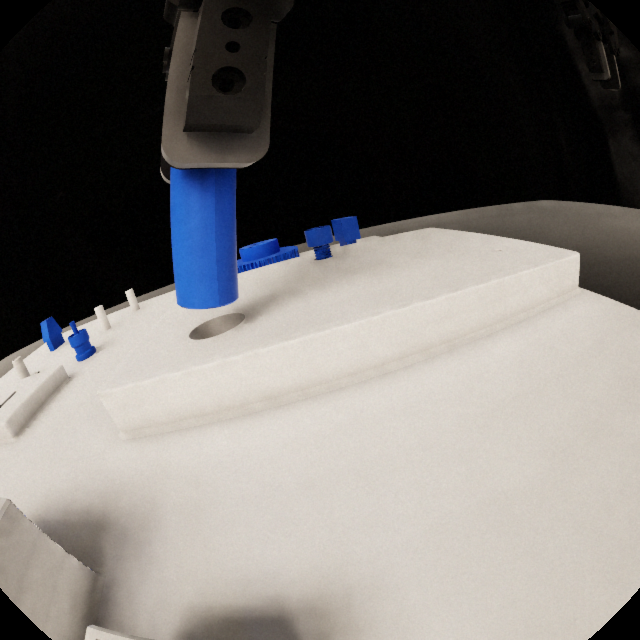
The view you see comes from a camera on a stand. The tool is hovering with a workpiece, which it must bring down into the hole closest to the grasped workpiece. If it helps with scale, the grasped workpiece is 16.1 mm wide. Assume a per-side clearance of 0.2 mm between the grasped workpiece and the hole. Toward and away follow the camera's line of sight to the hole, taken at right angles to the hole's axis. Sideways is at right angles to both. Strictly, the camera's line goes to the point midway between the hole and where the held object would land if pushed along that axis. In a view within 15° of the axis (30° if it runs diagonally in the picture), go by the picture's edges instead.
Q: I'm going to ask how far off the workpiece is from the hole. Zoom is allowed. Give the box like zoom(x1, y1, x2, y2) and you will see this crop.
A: zoom(60, 150, 320, 410)
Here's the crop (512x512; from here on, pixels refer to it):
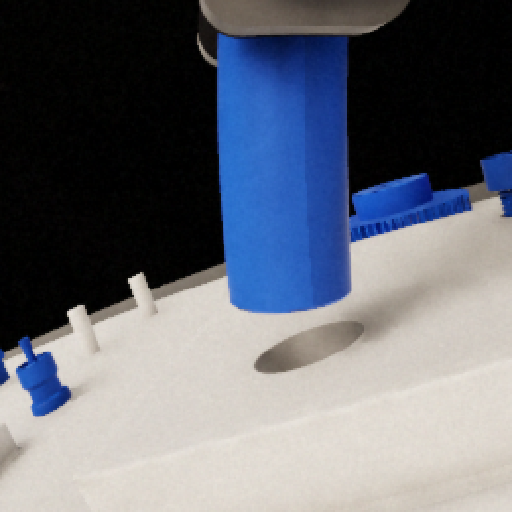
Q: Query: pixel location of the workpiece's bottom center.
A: (291, 296)
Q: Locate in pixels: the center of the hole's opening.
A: (308, 344)
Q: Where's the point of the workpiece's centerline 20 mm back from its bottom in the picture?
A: (282, 139)
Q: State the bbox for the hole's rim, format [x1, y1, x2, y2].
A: [254, 320, 363, 372]
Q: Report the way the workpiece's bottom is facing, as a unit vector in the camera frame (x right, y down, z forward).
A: [-0.02, 0.94, 0.33]
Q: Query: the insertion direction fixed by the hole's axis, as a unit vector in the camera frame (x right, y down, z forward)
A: [0.22, 0.90, 0.37]
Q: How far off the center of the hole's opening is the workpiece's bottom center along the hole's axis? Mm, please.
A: 9 mm
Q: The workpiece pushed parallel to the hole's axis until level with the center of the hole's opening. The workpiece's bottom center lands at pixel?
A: (312, 355)
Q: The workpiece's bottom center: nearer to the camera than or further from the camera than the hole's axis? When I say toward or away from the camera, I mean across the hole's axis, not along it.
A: nearer
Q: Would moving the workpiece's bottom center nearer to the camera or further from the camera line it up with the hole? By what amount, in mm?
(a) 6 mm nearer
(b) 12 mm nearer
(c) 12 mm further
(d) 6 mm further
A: d
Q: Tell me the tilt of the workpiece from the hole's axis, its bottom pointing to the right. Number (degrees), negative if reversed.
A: -14
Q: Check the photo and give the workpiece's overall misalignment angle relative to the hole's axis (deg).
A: 14
